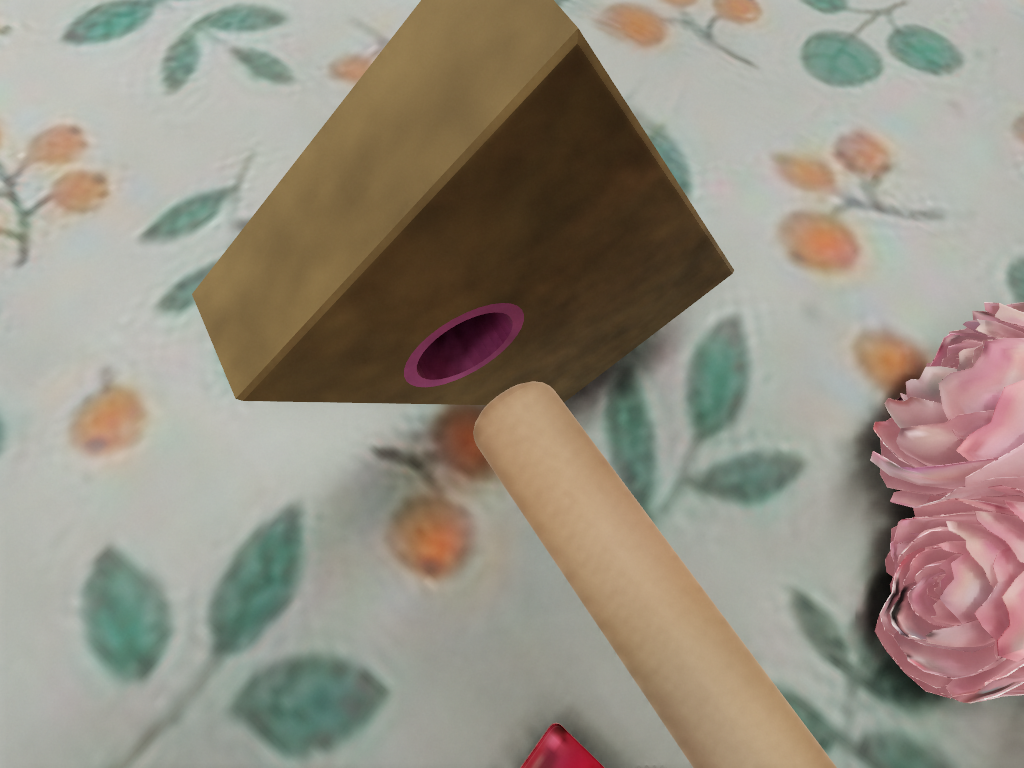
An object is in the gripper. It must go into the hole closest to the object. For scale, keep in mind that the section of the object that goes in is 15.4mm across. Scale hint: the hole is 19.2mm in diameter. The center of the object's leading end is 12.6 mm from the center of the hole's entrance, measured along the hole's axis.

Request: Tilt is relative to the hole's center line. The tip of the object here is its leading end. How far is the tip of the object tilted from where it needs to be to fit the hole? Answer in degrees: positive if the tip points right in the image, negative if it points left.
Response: -4°
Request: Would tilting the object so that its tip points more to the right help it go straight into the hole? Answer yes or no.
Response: yes
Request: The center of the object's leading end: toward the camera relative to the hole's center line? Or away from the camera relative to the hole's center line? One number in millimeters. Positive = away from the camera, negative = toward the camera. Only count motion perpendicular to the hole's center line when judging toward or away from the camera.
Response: -4
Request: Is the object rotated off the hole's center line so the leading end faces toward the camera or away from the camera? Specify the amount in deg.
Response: 1° toward
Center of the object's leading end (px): (501, 397)
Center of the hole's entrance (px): (465, 347)
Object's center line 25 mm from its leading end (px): (592, 526)
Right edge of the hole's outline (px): (512, 320)
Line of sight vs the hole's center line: 66°
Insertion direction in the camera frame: [-0.50, -0.81, 0.32]
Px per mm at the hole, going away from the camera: 2.3
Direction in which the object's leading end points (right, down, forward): [-0.56, -0.77, 0.29]
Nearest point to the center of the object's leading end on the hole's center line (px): (500, 405)
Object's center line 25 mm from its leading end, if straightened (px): (582, 533)
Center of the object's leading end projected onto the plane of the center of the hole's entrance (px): (465, 337)
